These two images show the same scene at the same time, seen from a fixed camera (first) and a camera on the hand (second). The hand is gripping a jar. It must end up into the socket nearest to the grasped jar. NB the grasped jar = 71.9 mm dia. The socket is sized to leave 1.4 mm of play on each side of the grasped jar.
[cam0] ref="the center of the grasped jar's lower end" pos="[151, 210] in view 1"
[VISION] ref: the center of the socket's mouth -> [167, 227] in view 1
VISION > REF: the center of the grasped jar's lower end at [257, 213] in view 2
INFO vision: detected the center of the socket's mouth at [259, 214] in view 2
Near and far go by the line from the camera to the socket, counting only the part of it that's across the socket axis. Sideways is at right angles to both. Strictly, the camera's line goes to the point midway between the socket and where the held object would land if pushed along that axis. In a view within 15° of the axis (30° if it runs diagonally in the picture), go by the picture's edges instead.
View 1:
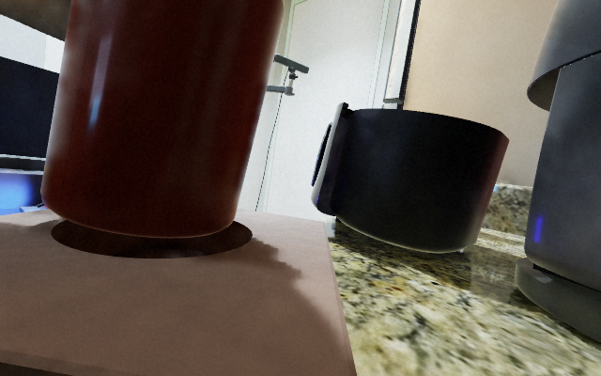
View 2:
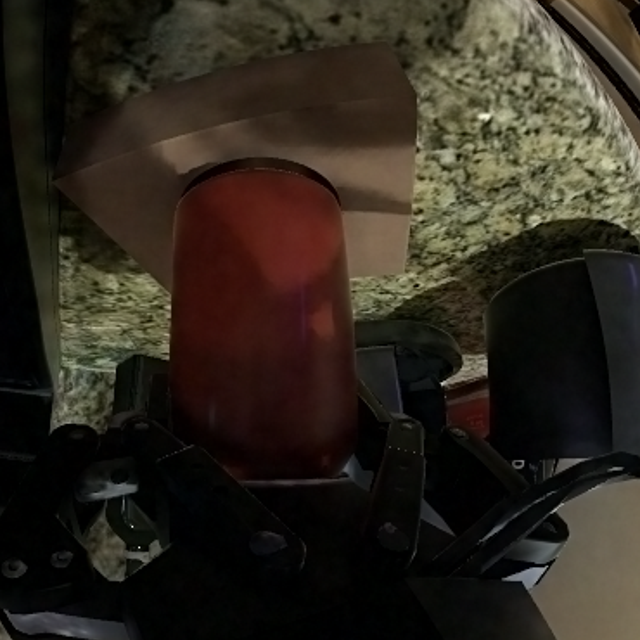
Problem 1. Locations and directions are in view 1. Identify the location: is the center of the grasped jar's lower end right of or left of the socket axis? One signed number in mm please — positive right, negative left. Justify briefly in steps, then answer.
Leading end at [151, 210], socket at [167, 227]
Gap along the axis ≈ 6.1 mm
Pushed straight in, it lands at [150, 223]
Its miss has a component of 17.5 px left
Scale that way ≈ 2.54 px/mm
Offset = 17.5 / 2.54 = 6.9 mm
Answer: -6.9
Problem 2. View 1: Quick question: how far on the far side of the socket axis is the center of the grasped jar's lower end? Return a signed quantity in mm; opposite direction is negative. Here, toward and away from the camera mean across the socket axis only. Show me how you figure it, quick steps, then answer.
View 1: leading end at [151, 210], socket at [167, 227]
View 2: leading end at [257, 213], socket at [259, 214]
Let g be the gap along the axis, d the offset away from view 1's camera, and s the offset to the right in view 1
s ≈ -6.9 mm
In view 1 it looks 7.2 mm out along the axis: 0.97 g + 0.26 d + 0.01 s = 7.2
In view 2 it looks -0.9 mm across the axis (right is positive): 0.73 d + 0.68 s = -0.9
Solving: g = 6.1 mm, d = 5.2 mm
Answer: 5.2
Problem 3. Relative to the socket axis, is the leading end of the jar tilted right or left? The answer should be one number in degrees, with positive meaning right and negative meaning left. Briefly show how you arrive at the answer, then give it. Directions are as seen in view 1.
Leading end at [151, 210]
50 mm back along its center line: [175, 98]
If it were straight, that would be at [163, 96]
The difference has a component of 11.8 px right
At about 2.66 px/mm, that's 11.8 / 2.66 = 4.4 mm
Its rear end leans asin(4.4 / 50) = 5° that way, so its leading end points left
Answer: -5
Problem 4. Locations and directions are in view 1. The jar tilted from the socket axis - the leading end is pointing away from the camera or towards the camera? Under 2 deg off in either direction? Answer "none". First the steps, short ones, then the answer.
If it were straight, the jar would be seen about 78° from end-on
It's seen about 73° from end-on
Its rear end leans 78 - 73 = 5° towards the camera, so its leading end points away from the camera
Answer: Away
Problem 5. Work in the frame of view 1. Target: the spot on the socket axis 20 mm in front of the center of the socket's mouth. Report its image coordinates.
[172, 182]
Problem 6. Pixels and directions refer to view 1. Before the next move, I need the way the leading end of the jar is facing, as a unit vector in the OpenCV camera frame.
[-0.26, 0.96, 0.10]
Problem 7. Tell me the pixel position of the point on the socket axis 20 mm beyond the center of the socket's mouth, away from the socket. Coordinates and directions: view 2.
[261, 250]
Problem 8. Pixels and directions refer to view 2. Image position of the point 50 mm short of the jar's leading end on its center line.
[261, 322]
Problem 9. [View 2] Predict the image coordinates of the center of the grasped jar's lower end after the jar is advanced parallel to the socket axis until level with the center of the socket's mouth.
[257, 202]
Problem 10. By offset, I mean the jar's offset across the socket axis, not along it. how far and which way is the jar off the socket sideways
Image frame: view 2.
0.9 mm left
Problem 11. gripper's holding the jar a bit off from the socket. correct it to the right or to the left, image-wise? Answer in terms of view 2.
to the right
